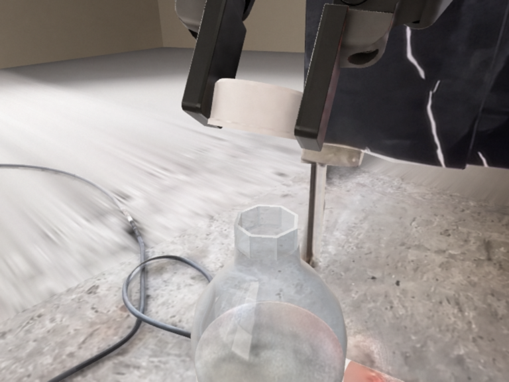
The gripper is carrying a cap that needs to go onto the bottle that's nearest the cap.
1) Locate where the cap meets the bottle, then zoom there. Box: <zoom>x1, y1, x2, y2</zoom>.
<zoom>150, 30, 410, 290</zoom>
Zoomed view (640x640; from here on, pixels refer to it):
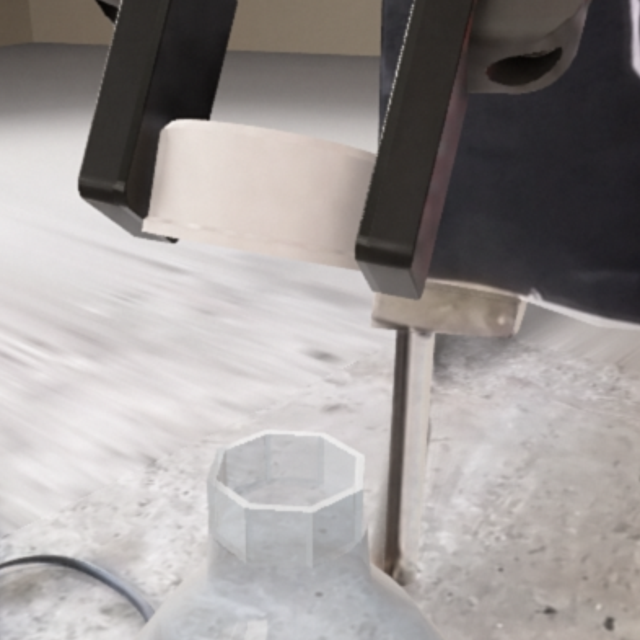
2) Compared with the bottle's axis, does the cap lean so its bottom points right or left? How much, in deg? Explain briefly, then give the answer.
Bottom at (261, 252)
10 mm back along its center line: (275, 175)
If it were straight, that would be at (260, 176)
The difference has a component of 14.5 px right
At about 7.75 px/mm, that's 14.5 / 7.75 = 1.9 mm
Its top leans asin(1.9 / 10) = 11° that way, so its bottom points left
So: Left, 11°
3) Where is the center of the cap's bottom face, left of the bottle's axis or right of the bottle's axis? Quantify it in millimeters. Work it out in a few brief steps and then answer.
Bottom at (261, 252), bottle at (287, 467)
Gap along the axis ≈ 38.3 mm
Pushed straight on, it lands at (266, 497)
Its miss has a component of 21.4 px left
Scale that way ≈ 6.43 px/mm
Offset = 21.4 / 6.43 = 3.3 mm
So: Left, 3.3 mm
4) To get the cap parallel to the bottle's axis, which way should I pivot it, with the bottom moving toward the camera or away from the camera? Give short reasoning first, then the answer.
If it were straight, the cap would be seen about 73° from end-on
It's seen about 89° from end-on
Its top leans 89 - 73 = 16° away from the camera, so its bottom points toward the camera
So: Away
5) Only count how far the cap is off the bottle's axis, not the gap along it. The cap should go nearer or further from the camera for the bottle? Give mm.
Further, 8.5 mm.
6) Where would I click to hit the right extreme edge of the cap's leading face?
(379, 273)
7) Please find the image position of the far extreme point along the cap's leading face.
(257, 249)
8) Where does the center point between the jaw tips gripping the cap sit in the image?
(253, 247)
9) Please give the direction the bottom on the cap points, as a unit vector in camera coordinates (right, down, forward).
[-0.17, 0.97, 0.17]
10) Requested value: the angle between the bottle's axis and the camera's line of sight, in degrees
59°
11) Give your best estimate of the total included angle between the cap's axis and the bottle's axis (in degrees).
20°
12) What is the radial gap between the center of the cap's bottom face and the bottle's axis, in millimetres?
9.1 mm
